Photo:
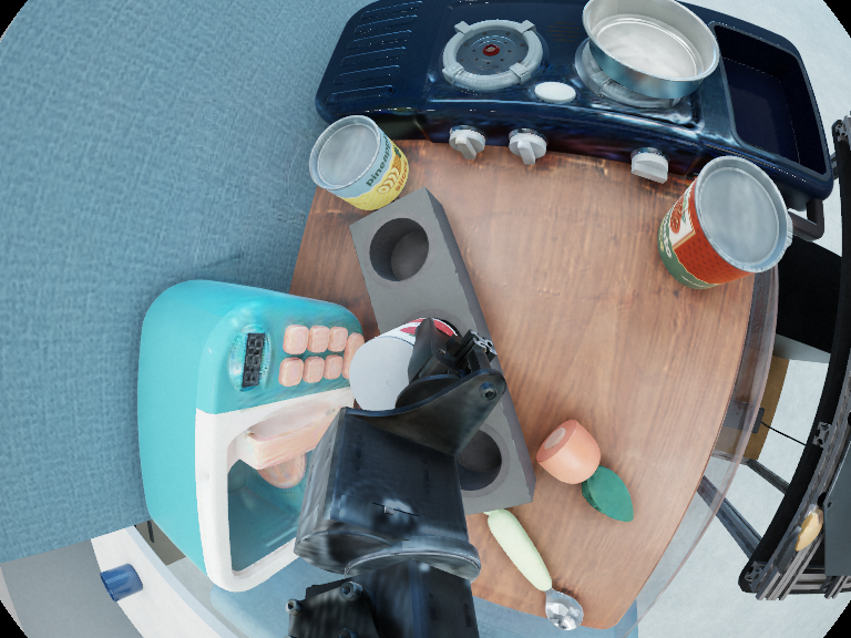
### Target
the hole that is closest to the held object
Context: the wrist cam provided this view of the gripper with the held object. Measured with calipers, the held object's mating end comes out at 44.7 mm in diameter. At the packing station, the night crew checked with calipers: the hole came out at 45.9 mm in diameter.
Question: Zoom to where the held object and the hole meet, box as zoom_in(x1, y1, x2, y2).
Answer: zoom_in(360, 260, 510, 410)
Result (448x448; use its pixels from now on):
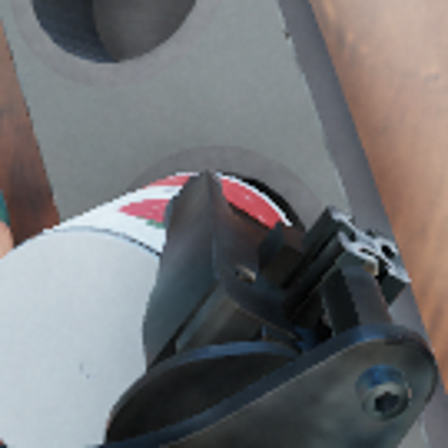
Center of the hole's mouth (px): (214, 276)
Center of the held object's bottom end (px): (205, 276)
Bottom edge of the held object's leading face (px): (227, 375)
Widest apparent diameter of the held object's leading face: 211 px
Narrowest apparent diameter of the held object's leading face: 193 px
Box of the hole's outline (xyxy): [119, 171, 316, 379]
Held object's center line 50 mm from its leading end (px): (112, 350)
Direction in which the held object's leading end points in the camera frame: [0.32, -0.16, 0.94]
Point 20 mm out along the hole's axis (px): (181, 280)
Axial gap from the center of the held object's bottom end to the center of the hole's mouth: 11.0 mm
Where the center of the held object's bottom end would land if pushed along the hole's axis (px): (223, 273)
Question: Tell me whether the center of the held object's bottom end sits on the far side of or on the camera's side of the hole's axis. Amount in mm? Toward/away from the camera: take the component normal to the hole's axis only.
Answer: Camera's side, 2.0 mm
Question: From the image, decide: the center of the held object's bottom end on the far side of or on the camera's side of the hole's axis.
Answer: Camera's side
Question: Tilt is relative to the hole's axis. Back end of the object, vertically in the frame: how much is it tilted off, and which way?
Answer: 12°, down
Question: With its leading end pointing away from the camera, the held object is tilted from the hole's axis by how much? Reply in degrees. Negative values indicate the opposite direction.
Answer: 0
